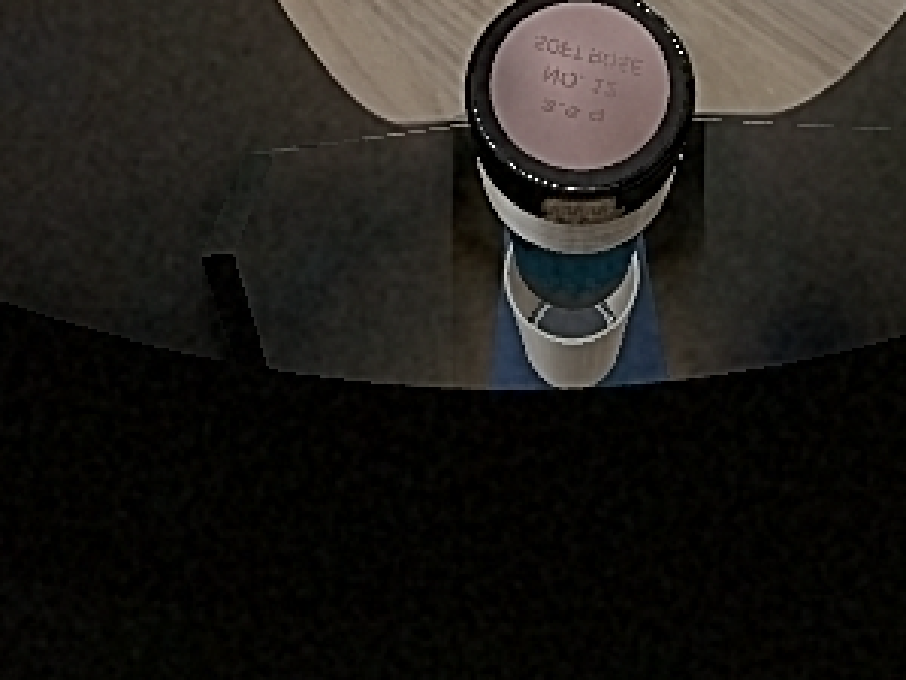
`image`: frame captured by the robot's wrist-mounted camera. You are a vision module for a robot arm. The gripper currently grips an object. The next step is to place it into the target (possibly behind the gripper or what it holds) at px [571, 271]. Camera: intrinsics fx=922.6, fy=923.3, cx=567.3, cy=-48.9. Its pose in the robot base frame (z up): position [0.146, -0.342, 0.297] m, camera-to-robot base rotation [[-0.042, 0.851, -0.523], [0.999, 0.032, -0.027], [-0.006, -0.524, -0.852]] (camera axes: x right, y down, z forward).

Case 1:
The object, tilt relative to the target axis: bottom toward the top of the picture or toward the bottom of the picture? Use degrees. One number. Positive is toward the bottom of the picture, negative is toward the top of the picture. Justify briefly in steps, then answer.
Bottom at (573, 249)
50 mm back along its center line: (578, 126)
If it were straight, that would be at (572, 110)
The difference has a component of 15.4 px toward the bottom of the picture
At about 10.56 px/mm, that's 15.4 / 10.56 = 1.5 mm
Its upper end leans asin(1.5 / 50) = 2° that way, so its bottom points toward the top of the picture
So: -2
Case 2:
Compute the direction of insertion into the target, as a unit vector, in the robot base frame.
[0.00, 0.00, -1.00]
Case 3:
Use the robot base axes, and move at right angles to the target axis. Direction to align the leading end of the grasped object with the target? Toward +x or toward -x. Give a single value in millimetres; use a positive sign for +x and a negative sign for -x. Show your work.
Move to the right ≈ -0.2 mm, along [-0.04, 1.00, 0.00]
Move toward the bottom of the picture ≈ 1.6 mm, along [1.00, 0.04, 0.00]
x: -0.2 × -0.04 + 1.6 × 1.0 = 1.6 mm
So: 1.6
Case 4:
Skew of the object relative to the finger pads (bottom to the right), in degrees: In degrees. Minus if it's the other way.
0
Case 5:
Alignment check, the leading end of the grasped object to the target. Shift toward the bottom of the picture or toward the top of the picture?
down
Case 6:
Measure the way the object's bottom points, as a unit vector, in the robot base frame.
[-0.03, -0.01, -1.00]
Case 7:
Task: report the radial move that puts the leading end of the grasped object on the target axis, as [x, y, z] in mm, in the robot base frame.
[1.6, -0.1, 0.0]
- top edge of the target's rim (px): (571, 207)
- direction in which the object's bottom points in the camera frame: [0.00, 0.50, 0.87]
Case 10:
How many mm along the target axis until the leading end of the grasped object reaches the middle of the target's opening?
Hard to tell from nearly end-on: roughly 2 to 16 mm. A look from the side would help.
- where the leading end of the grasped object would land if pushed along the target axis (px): (573, 259)
